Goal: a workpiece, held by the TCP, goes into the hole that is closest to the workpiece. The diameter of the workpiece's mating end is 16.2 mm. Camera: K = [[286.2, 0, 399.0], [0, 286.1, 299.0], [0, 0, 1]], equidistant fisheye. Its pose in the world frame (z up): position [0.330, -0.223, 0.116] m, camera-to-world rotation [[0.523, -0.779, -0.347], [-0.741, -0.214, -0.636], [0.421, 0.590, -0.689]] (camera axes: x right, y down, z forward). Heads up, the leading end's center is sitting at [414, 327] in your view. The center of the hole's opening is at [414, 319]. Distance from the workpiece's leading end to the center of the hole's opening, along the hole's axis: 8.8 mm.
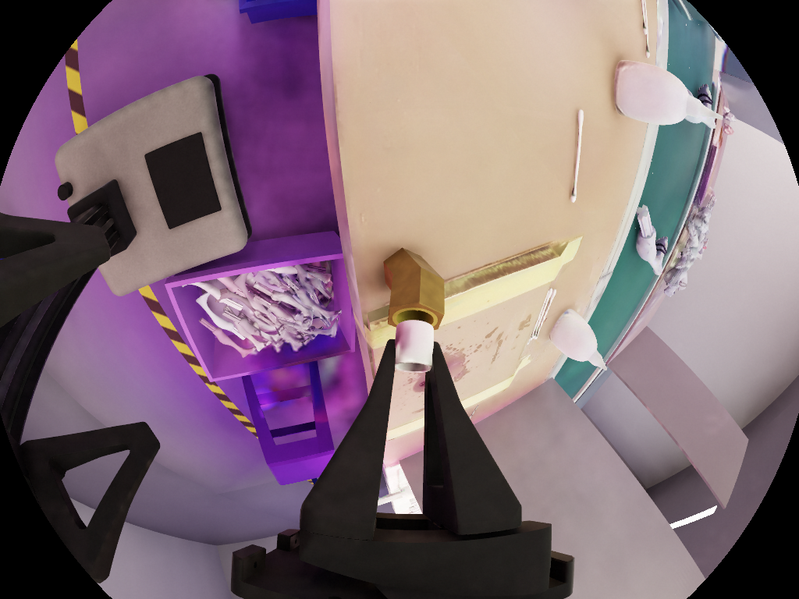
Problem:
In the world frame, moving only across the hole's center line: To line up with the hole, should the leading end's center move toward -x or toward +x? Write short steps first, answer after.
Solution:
Move to the right ≈ -0.2 mm, along [0.50, -0.71, 0.49]
Move away from the viewer ≈ 8.6 mm, along [-0.71, -0.66, -0.24]
x: -0.2 × 0.5 + 8.6 × -0.71 = -6.2 mm
Answer: -x
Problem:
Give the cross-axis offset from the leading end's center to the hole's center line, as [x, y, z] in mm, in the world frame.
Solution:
[-6.2, -5.6, -2.1]
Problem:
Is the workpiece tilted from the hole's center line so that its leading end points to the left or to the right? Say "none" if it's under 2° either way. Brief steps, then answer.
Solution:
Leading end at [414, 327]
10 mm back along its center line: [413, 349]
If it were straight, that would be at [413, 349]
The difference has a component of 0.1 px to the right
At about 2.44 px/mm, that's 0.1 / 2.44 = 0.0 mm
Its back end leans asin(0.0 / 10) = 0° that way
Answer: none
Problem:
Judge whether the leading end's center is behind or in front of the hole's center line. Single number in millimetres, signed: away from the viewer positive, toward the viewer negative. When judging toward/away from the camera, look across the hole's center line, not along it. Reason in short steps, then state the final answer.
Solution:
Leading end at [414, 327], hole at [414, 319]
Gap along the axis ≈ 8.8 mm
Pushed straight in, it lands at [415, 310]
Its miss has a component of 9.7 px toward the viewer
Scale that way ≈ 1.12 px/mm
Offset = 9.7 / 1.12 = 8.7 mm
Answer: -8.7
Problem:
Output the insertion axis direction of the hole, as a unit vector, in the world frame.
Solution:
[0.49, -0.23, -0.84]
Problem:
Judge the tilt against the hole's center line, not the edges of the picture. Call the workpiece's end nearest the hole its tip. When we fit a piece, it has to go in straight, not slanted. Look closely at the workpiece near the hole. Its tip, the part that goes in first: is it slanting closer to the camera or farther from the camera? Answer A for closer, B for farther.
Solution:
A
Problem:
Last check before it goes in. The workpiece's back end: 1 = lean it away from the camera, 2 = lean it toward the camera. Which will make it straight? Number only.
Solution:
2
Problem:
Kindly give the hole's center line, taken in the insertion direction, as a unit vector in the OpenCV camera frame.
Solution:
[0.08, -0.83, 0.55]
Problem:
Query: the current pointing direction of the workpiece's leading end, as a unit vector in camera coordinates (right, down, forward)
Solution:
[0.07, -0.87, 0.49]
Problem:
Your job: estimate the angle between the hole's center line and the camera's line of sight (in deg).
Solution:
60°
